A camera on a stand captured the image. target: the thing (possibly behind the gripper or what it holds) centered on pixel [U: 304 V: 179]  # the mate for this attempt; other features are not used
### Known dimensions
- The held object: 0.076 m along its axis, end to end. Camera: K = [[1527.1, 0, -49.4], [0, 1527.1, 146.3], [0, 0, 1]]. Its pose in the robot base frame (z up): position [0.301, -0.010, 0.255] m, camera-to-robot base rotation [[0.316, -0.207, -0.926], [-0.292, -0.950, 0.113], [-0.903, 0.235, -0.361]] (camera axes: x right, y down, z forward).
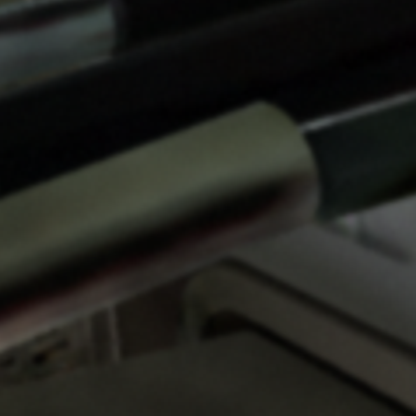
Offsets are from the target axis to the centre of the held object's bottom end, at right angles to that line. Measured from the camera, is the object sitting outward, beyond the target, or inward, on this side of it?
Outward

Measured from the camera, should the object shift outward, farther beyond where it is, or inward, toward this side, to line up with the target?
Inward

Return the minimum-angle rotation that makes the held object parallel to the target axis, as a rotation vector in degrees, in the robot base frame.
[-5, 1, 0]

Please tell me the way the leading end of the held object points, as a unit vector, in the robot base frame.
[0.02, 0.08, -1.00]

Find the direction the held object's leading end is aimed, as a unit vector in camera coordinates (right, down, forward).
[0.88, -0.32, 0.35]

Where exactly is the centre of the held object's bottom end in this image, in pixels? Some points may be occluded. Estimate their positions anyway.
[277, 164]

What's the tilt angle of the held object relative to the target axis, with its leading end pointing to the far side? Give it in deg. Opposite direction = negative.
-1.3

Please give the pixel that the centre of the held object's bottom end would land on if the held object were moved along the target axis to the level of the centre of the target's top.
[285, 162]

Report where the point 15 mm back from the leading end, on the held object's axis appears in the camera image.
[144, 217]

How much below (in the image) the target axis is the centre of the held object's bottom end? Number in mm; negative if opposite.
-2.1

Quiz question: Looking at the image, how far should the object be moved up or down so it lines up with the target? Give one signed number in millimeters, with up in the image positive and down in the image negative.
-2.1 mm

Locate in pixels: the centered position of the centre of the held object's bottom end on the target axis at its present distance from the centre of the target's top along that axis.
[296, 182]

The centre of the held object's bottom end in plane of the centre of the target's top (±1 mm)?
yes

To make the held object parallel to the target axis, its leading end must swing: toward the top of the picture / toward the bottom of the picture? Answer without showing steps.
down

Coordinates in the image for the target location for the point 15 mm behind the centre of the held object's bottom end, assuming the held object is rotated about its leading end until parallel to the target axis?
[141, 203]

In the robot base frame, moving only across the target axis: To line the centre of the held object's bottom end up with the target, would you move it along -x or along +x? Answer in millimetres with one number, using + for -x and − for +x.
-2.2

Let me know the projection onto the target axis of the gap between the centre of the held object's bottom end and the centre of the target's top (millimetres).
0.9
